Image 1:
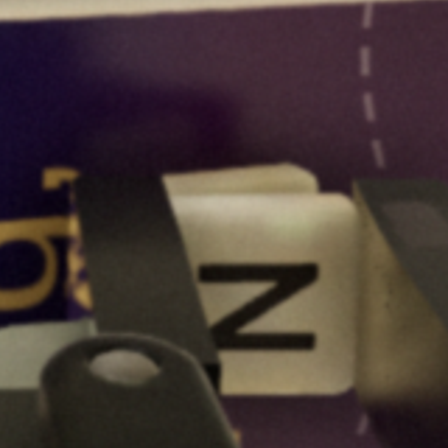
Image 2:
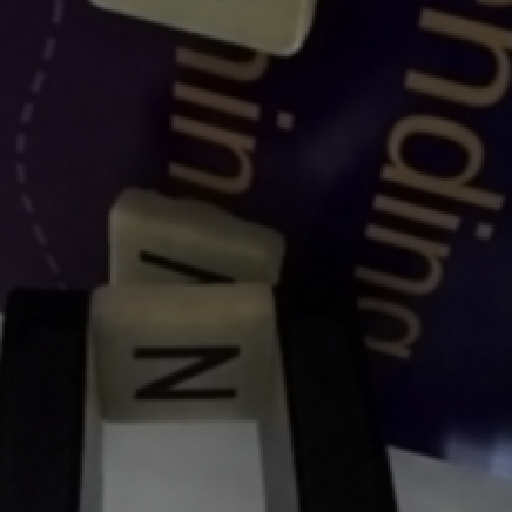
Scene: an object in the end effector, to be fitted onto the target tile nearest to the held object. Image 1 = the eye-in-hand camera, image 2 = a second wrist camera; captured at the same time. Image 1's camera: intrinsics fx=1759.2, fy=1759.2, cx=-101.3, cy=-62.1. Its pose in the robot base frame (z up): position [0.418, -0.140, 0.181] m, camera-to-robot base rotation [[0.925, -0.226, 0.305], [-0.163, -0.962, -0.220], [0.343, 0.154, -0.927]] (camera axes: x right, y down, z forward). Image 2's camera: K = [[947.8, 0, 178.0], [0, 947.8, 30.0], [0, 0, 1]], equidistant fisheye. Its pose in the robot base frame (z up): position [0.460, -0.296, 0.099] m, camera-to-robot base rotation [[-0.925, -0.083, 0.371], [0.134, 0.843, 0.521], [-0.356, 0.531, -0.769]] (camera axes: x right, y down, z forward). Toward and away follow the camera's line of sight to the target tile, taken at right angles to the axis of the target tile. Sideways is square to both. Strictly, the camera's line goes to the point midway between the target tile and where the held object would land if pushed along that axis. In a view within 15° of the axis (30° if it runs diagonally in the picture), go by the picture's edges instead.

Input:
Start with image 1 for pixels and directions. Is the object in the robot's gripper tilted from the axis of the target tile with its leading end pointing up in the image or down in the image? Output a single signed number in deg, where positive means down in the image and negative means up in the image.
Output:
-17
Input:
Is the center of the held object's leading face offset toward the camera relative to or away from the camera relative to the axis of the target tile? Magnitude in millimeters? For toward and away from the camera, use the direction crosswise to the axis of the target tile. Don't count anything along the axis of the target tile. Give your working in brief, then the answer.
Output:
Image 1: leading end at [249, 285], target tile at [235, 274]
Image 2: leading end at [183, 344], target tile at [185, 290]
Let g be the gap along the axis, d the offset away from image 1's camera, and s the offset downward in image 1
s ≈ 0.2 mm
In image 1 it looks 1.6 mm out along the axis: 0.6 g + 0.8 d = 1.6
In image 2 it looks 5.4 mm out along the axis: 0.8 g - 0.21 d - 0.56 s = 5.4
Solving: g = 6.2 mm, d = -2.6 mm
=> 2.6 mm toward
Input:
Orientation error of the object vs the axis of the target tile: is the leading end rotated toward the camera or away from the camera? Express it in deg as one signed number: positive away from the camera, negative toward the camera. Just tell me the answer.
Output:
15
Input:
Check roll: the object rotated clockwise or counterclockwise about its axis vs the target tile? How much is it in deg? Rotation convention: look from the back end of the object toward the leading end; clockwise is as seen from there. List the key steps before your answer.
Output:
Across its leading end, its midline runs from [149, 286] to [350, 284]
Matched to the target tile, that would run from [149, 281] to [349, 289]
So it's rolled about 3° counterclockwise
=> 3° counterclockwise
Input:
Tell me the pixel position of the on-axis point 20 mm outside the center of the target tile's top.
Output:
[352, 347]
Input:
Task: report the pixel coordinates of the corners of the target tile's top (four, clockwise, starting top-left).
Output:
[153, 189], [324, 172], [314, 354], [145, 377]
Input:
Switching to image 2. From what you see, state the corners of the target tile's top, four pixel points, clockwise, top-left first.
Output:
[105, 207], [277, 260], [257, 364], [107, 315]
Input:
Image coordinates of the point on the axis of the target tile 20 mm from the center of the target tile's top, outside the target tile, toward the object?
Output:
[114, 430]
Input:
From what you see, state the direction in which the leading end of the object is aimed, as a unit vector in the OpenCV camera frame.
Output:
[-0.02, -0.49, 0.87]
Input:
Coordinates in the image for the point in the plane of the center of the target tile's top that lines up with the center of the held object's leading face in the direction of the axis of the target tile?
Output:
[203, 303]
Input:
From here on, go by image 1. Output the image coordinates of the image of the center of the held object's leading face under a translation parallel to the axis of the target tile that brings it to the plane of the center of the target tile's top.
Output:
[216, 264]
